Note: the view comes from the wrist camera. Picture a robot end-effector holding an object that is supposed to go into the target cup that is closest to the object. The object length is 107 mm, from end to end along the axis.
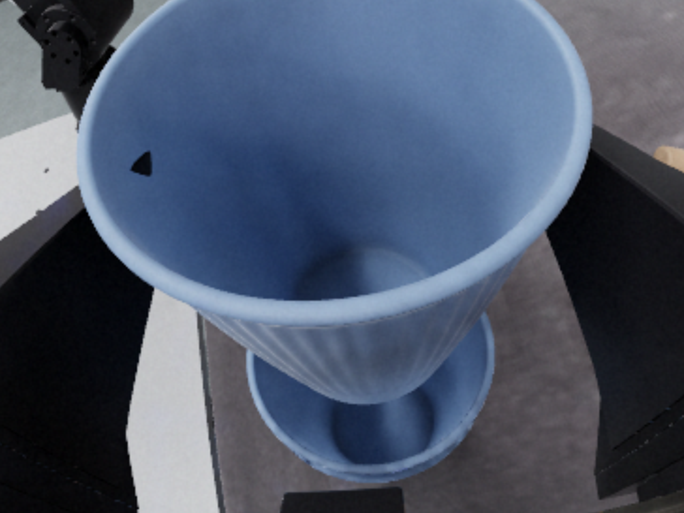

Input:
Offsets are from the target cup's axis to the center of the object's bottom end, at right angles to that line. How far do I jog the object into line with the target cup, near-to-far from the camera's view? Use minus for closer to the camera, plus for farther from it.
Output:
-7.6 mm

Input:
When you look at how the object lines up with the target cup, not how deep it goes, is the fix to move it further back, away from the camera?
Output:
No

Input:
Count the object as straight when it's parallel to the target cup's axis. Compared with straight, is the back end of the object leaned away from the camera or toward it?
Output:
Toward the camera

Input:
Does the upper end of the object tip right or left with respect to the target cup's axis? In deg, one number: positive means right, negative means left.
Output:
0

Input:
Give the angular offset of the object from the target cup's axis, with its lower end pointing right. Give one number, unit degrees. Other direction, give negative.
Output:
0

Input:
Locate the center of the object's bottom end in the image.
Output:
(365, 321)

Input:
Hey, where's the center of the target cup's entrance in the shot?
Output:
(369, 347)

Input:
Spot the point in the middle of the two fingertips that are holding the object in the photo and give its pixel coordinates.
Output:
(336, 126)

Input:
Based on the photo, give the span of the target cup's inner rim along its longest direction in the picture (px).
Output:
233

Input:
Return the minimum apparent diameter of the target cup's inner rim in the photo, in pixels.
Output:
215

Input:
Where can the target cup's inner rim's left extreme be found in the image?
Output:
(253, 367)

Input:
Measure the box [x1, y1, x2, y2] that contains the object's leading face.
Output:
[281, 247, 450, 404]

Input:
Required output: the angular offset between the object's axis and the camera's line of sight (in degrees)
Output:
21

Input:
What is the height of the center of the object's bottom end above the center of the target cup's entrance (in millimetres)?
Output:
4.2

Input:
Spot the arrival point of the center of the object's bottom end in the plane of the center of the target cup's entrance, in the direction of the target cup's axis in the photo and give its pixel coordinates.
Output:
(366, 326)

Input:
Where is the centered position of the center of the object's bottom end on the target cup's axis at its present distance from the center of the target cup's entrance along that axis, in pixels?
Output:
(368, 343)

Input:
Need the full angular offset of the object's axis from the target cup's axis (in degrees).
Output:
3
